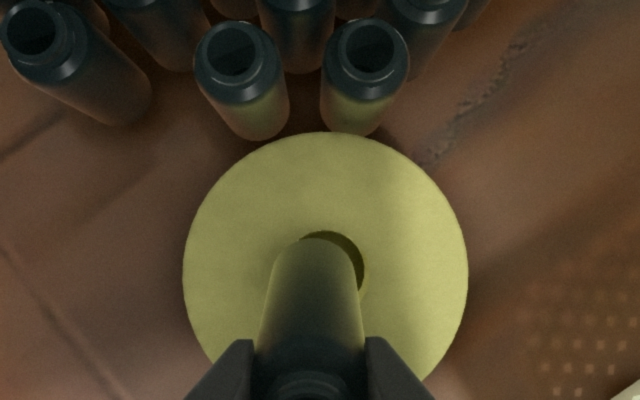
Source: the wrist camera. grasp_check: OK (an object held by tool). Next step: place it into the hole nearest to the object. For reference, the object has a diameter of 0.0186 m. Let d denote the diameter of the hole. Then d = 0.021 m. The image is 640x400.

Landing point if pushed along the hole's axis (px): [313, 274]
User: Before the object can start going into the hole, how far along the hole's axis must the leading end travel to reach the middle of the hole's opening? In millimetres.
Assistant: Hard to tell when looking along the axis: probably 9 to 27 mm. A look from the side would settle it.
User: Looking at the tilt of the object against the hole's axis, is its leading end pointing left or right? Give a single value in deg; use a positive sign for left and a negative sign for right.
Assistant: -1
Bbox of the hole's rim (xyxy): [281, 230, 369, 318]
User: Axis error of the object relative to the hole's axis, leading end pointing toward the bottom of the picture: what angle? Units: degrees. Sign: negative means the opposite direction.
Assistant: -15
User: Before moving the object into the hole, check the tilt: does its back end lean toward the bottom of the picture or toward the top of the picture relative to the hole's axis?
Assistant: Down
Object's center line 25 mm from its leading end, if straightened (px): [313, 285]
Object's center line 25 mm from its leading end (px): [311, 320]
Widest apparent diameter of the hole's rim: 89 px
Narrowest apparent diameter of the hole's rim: 88 px
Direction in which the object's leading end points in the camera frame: [0.00, -0.22, 0.98]
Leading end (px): [313, 277]
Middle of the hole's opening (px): [325, 274]
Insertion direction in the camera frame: [-0.01, 0.05, 1.00]
